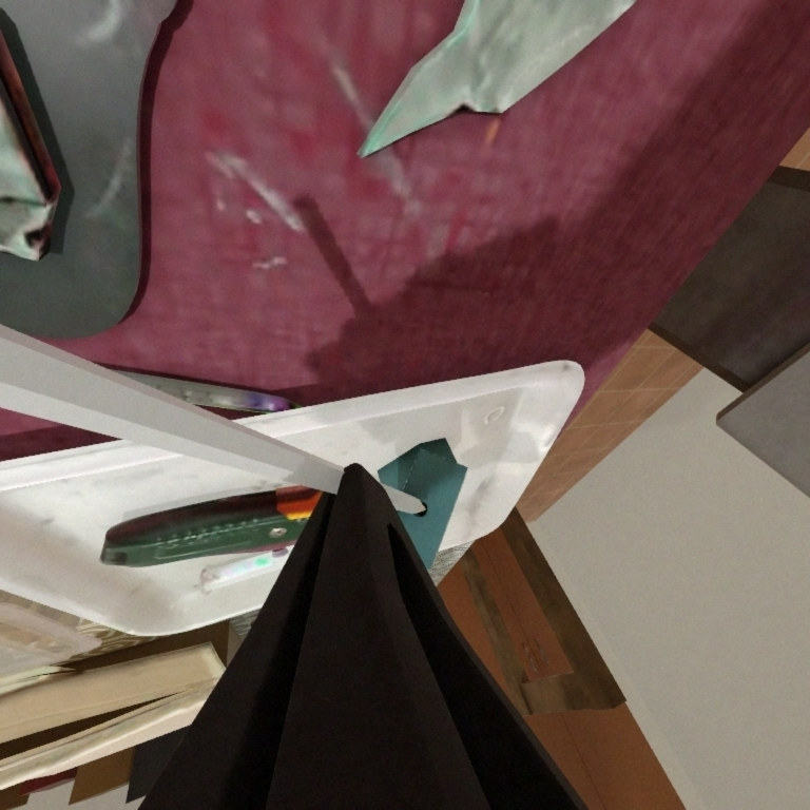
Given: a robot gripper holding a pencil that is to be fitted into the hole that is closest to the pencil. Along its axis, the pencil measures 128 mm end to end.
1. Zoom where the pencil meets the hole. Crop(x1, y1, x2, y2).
crop(360, 460, 470, 570)
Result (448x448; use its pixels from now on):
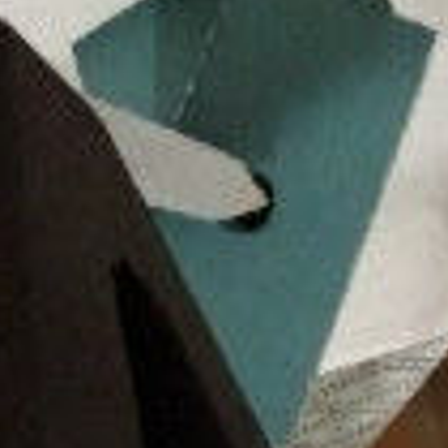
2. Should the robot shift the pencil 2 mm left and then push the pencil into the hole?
No. Tilt the pencil's rear end 11 deg right and 4 deg toward the bottom of the picture, pivoting on its leading end. Then make that move, and guide it straight in.
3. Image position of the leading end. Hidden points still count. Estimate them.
(260, 200)
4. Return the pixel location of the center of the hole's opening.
(242, 200)
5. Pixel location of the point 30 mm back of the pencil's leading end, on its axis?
(160, 166)
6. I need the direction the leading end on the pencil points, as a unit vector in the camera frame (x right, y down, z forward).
[0.33, 0.38, 0.86]
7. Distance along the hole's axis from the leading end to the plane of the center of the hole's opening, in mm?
Hard to tell from nearly end-on: roughly 0 to 6 mm. A look from the side would settle it.
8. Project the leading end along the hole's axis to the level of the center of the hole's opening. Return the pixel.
(263, 201)
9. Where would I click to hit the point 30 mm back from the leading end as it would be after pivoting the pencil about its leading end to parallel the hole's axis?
(227, 190)
